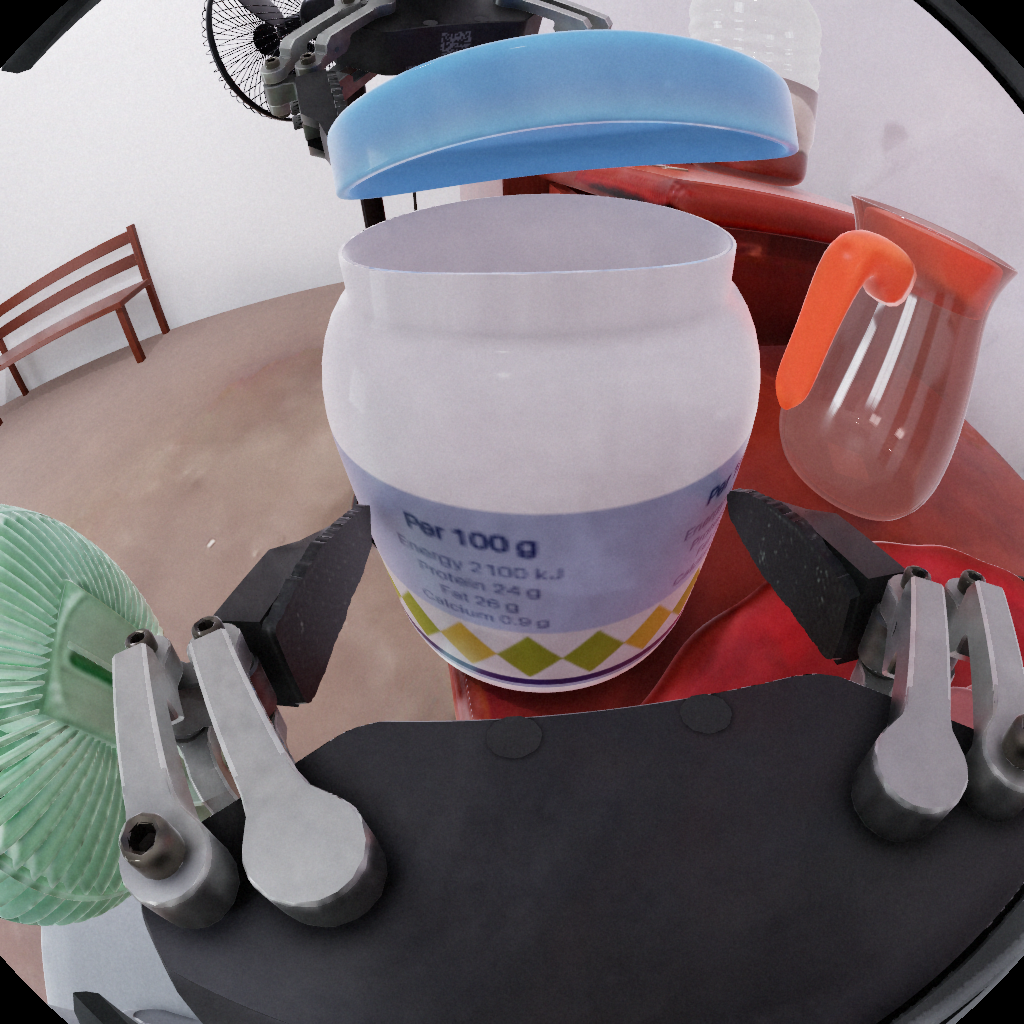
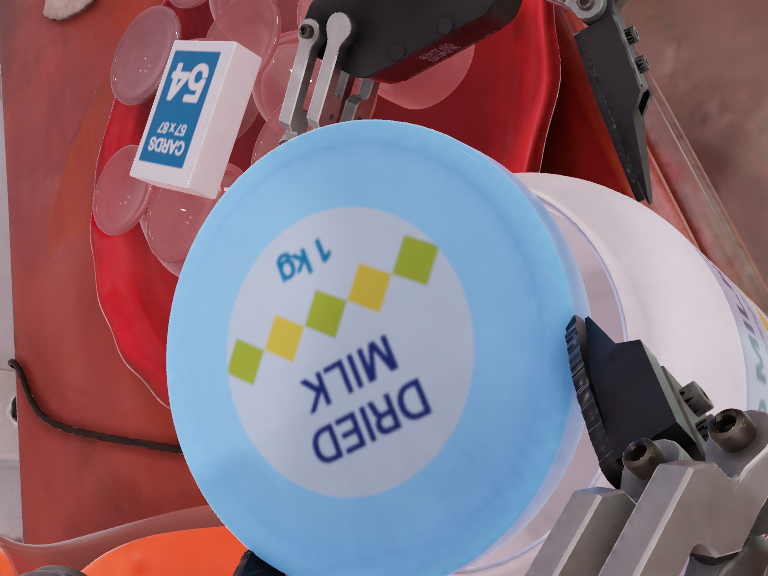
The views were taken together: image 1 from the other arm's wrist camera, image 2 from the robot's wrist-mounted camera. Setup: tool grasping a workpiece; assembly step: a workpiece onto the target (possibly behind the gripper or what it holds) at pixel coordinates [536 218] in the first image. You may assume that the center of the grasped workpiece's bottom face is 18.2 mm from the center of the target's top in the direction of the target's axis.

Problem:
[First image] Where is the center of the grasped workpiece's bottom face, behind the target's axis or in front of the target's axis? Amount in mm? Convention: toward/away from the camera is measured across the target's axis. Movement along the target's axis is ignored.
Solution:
in front, 3.0 mm
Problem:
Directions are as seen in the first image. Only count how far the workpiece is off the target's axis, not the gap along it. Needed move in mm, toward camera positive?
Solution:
-3.0 mm
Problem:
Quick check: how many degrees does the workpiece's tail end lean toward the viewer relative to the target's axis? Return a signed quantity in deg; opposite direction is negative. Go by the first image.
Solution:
-9
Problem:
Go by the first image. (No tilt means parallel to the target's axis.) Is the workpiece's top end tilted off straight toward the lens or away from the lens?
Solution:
Away from the lens, 9 degrees.
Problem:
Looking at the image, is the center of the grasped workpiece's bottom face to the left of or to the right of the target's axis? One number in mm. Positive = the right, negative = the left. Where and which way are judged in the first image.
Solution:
+8.5
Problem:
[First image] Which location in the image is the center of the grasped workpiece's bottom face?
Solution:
[565, 158]
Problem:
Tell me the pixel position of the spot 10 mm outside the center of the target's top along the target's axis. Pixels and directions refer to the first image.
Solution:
[534, 185]
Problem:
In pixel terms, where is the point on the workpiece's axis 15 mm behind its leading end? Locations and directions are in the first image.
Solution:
[557, 107]
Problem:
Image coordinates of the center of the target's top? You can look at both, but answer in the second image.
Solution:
[435, 366]
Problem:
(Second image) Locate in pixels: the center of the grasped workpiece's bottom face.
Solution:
[371, 350]
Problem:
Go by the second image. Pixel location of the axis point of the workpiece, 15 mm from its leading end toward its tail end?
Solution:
[341, 349]
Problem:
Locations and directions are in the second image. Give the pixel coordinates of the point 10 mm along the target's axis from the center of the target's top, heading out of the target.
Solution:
[415, 361]
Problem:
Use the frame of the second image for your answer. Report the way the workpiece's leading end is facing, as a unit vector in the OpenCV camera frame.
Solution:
[0.48, 0.09, 0.87]
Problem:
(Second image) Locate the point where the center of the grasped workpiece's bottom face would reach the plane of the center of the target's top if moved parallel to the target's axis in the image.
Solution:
[409, 361]
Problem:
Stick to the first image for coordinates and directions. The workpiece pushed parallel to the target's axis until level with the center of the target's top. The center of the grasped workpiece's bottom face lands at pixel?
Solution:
[566, 220]
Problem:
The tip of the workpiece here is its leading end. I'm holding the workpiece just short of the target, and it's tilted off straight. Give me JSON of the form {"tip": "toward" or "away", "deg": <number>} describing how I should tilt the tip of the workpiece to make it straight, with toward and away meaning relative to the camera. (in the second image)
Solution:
{"tip": "toward", "deg": 9}
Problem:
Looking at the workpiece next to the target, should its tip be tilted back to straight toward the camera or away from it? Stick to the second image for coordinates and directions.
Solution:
Its tip should be tilted back toward the camera.
